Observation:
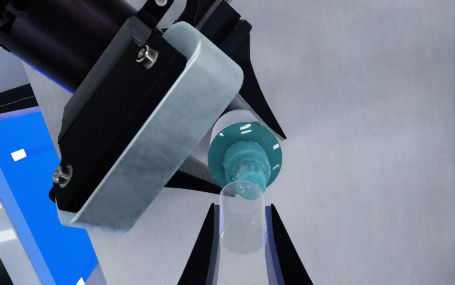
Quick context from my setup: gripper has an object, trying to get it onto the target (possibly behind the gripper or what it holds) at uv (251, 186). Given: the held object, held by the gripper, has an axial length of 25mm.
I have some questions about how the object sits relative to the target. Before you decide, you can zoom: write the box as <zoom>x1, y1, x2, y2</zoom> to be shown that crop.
<zoom>160, 160, 280, 280</zoom>
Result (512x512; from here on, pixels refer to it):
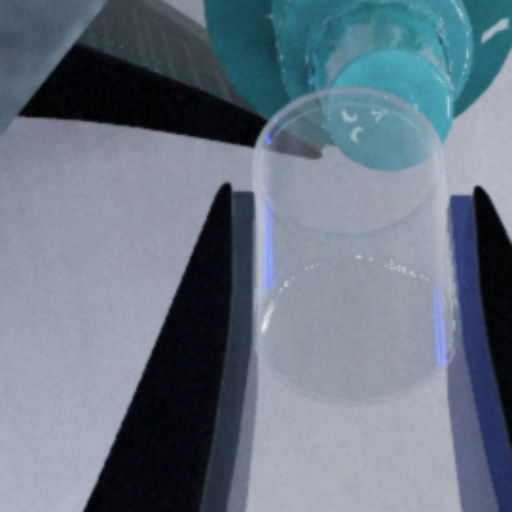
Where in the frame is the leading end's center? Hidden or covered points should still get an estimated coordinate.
(348, 164)
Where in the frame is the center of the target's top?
(389, 112)
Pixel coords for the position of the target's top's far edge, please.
(399, 173)
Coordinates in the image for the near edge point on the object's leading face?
(333, 86)
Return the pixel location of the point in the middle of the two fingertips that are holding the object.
(352, 210)
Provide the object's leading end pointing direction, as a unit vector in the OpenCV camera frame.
[0.01, -0.48, 0.88]
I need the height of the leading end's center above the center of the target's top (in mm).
6
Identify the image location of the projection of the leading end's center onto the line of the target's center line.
(394, 133)
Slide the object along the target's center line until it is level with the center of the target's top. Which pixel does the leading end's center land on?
(345, 142)
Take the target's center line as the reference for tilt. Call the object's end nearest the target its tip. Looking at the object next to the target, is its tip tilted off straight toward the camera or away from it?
Its tip is tilted off toward the camera.
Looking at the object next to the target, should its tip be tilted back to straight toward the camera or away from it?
Its tip should be tilted back away from the camera.
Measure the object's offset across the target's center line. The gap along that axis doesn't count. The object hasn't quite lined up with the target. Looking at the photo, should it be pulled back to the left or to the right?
It should be pulled back to the right.
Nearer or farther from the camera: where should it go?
nearer
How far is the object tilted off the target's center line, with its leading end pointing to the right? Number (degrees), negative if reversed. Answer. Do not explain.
3
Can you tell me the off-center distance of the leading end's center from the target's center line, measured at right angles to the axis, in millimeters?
6
